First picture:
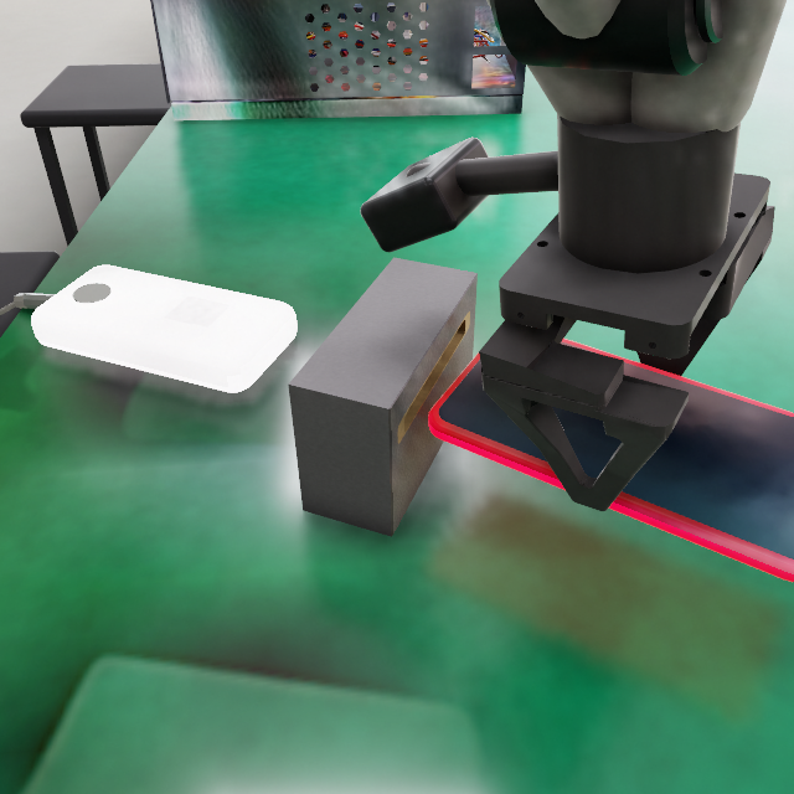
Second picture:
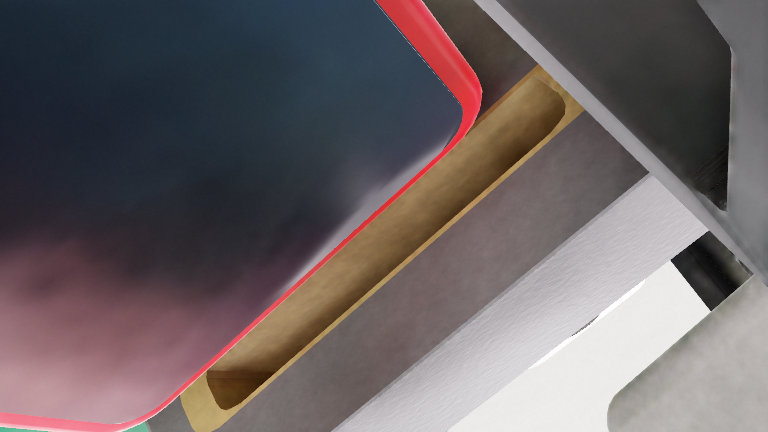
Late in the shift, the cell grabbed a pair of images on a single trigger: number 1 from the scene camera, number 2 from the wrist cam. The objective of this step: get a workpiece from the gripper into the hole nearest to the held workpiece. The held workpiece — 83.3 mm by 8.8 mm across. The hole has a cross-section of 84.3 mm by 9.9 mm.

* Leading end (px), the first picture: [465, 372]
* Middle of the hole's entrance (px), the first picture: [437, 371]
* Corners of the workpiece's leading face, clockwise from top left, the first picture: [501, 323], [500, 335], [425, 425], [425, 413]
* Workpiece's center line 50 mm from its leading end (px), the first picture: [563, 407]
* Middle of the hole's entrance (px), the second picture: [369, 256]
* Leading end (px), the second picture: [298, 264]
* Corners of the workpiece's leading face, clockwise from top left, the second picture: [131, 386], [449, 97], [479, 130], [152, 424]
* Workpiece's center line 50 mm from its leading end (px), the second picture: [92, 165]
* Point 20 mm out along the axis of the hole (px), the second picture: [299, 241]
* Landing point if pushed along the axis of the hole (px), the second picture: [338, 271]
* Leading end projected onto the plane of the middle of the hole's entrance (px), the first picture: [441, 366]

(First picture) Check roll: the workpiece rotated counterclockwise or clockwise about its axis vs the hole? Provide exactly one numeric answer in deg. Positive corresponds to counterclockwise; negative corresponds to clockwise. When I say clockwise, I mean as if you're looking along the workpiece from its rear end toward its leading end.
6

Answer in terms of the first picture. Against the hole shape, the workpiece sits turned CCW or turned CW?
CCW

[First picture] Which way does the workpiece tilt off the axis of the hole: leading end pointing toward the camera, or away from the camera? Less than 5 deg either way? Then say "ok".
Away

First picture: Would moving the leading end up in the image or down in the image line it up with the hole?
Down

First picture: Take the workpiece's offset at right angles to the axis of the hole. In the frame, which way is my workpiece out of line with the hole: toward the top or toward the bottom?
top

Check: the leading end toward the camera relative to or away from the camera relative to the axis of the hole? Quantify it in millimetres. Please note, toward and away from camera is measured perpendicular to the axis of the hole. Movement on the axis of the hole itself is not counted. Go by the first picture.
Away, 6 mm

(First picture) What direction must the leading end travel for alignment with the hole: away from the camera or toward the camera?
Toward

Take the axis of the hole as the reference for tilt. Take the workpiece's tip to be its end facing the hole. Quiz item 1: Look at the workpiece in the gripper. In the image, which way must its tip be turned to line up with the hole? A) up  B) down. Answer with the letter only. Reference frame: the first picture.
B

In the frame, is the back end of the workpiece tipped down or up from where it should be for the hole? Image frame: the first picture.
down

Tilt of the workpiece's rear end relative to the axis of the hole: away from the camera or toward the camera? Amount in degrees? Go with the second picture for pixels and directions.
Toward, 7 deg

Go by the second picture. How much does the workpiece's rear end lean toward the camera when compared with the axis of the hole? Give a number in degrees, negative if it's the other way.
7

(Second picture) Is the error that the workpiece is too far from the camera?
Yes

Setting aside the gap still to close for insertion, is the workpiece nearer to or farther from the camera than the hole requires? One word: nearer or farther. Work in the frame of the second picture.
farther
